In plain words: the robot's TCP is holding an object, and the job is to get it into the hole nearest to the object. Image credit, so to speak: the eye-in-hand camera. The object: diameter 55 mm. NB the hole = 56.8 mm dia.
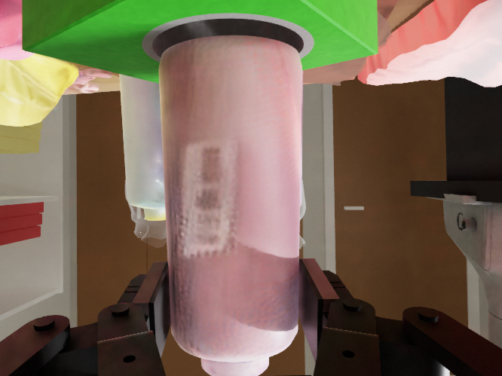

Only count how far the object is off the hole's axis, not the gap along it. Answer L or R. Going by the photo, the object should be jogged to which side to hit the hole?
L
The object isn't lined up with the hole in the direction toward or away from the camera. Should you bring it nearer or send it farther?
Nearer
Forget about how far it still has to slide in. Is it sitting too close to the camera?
No
